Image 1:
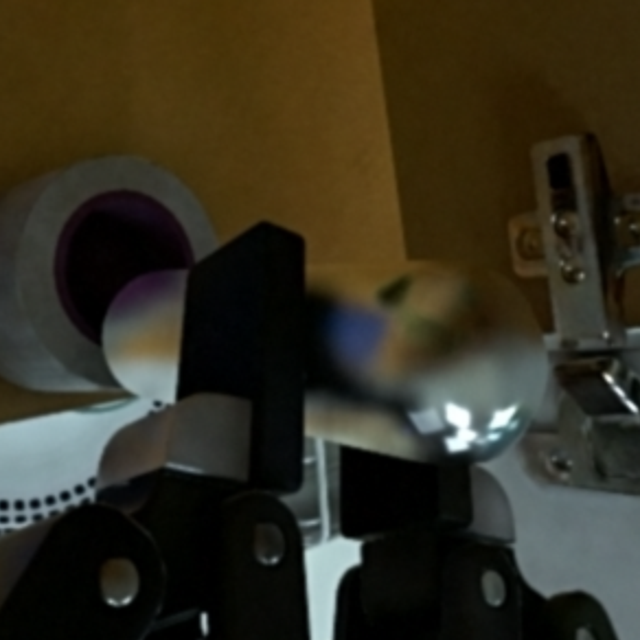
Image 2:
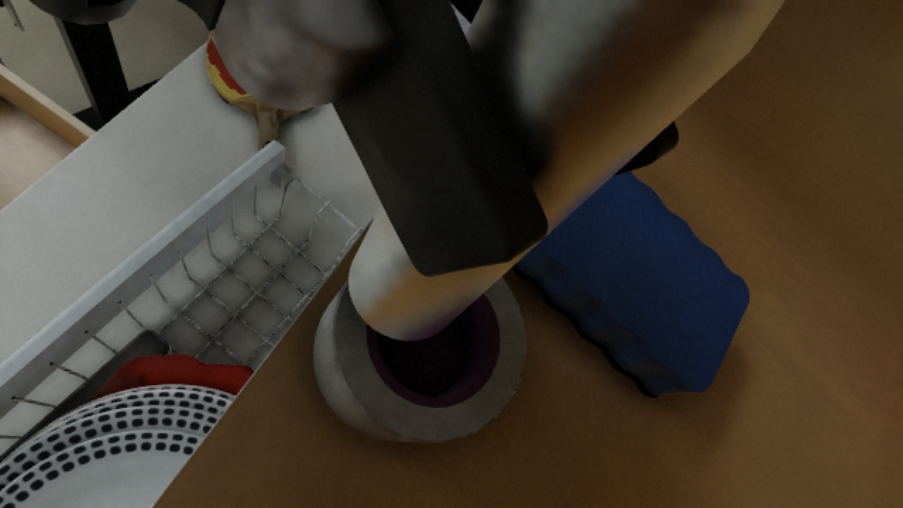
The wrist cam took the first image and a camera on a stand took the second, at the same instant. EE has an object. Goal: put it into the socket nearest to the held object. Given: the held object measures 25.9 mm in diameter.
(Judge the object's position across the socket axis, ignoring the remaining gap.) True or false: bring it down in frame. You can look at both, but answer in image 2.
True
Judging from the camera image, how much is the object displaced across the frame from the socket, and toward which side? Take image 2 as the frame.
11.7 mm toward the left
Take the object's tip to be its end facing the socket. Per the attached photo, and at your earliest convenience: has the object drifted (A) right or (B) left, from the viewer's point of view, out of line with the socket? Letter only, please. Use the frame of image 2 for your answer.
B
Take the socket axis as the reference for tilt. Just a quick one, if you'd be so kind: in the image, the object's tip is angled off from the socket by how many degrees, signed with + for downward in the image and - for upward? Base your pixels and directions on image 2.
+8.5°
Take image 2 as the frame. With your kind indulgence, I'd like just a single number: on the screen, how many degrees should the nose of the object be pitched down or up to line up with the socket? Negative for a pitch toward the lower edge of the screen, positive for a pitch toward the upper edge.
+8.5°
